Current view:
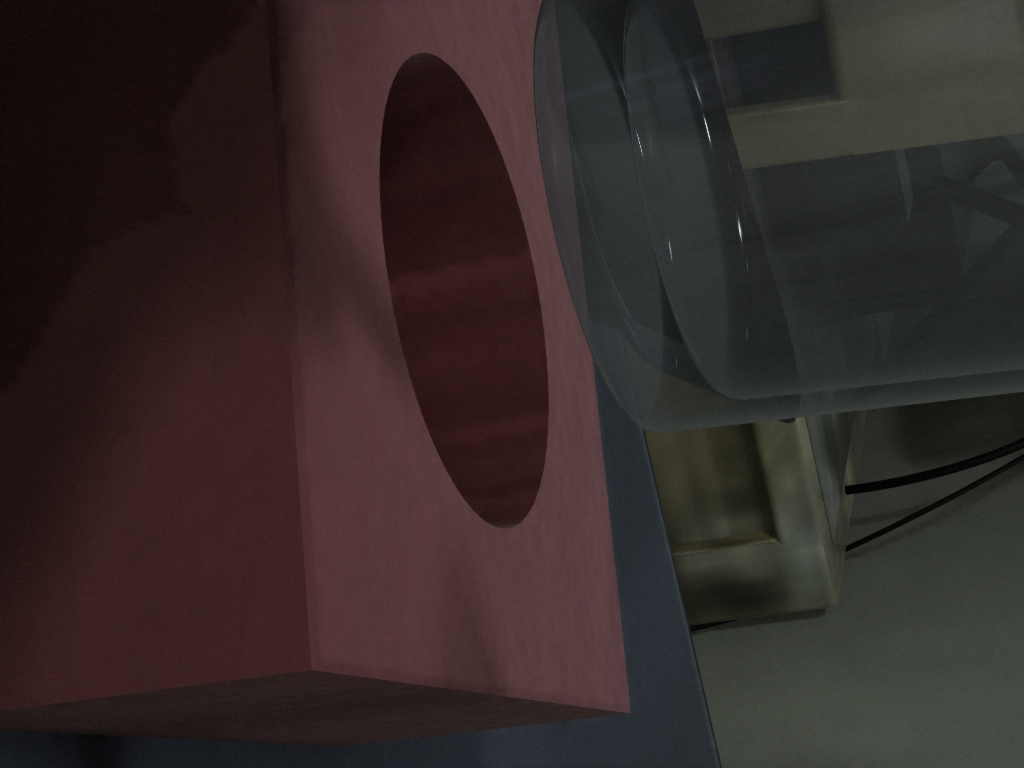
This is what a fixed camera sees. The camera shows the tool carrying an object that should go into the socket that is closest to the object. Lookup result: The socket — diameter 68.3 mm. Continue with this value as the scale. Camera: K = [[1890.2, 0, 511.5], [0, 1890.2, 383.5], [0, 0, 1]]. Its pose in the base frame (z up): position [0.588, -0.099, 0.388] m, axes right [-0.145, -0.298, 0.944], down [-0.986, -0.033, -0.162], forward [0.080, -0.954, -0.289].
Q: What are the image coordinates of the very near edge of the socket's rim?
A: [393, 309]

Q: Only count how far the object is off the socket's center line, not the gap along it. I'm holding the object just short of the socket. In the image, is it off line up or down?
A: up

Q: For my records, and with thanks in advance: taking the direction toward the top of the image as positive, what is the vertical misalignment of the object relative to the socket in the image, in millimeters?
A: +7.9 mm

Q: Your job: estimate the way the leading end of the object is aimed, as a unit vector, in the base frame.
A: [-0.02, 0.00, -1.00]

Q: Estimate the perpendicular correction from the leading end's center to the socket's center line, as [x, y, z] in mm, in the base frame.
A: [-7.6, -2.0, 0.0]

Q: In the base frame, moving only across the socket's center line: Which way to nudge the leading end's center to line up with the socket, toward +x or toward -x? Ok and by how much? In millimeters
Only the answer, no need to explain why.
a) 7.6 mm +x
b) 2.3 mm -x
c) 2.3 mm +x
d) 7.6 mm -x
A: d

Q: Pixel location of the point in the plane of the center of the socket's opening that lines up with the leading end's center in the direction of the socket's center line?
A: [460, 236]

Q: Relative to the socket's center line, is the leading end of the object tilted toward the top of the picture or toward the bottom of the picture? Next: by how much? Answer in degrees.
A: 1 deg down

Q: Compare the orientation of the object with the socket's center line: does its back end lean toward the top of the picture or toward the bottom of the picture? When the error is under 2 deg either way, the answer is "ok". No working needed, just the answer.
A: ok

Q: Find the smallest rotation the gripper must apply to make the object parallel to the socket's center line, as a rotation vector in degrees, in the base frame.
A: [0, -1, 0]

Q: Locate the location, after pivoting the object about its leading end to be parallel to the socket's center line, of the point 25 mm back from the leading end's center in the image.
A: [781, 173]

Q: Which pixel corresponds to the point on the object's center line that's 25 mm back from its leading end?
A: [780, 170]

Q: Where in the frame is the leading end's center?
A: [603, 208]

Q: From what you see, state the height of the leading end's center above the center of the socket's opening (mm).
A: 21.2

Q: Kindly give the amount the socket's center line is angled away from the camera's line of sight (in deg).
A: 73

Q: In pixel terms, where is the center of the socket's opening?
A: [473, 290]

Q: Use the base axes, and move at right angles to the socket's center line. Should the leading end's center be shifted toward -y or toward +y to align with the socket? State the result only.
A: -y

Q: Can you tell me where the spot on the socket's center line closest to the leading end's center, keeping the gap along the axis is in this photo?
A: [615, 263]
